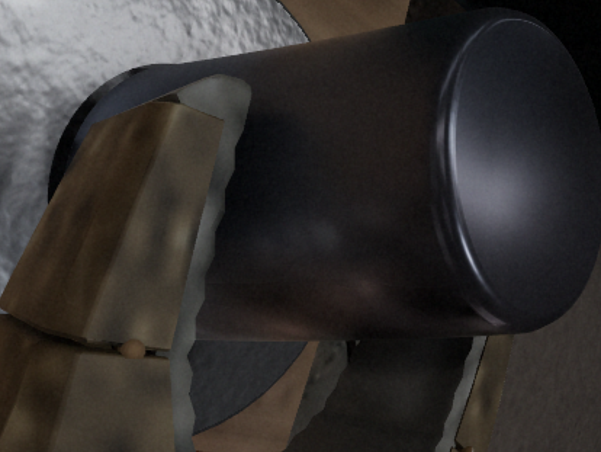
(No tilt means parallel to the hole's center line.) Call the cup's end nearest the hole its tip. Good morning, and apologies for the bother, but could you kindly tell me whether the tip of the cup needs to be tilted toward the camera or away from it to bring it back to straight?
Toward
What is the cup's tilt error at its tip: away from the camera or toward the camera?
The tip is off by 5° away from the camera.
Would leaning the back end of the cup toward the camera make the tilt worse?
Yes
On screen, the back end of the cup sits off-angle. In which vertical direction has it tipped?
Up
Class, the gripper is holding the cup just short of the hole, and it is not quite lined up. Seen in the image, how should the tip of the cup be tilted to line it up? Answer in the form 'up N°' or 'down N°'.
up 5°
